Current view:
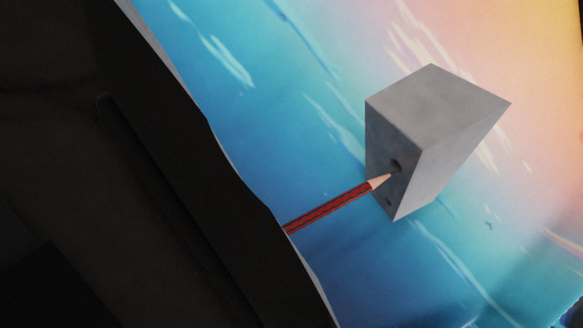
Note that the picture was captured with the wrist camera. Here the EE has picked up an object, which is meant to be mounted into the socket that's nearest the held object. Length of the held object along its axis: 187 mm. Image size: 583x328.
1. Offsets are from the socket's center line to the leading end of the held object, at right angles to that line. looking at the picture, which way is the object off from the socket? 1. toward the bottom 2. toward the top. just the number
1

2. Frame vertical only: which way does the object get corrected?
Toward the top

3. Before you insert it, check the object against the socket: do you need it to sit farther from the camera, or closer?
Closer
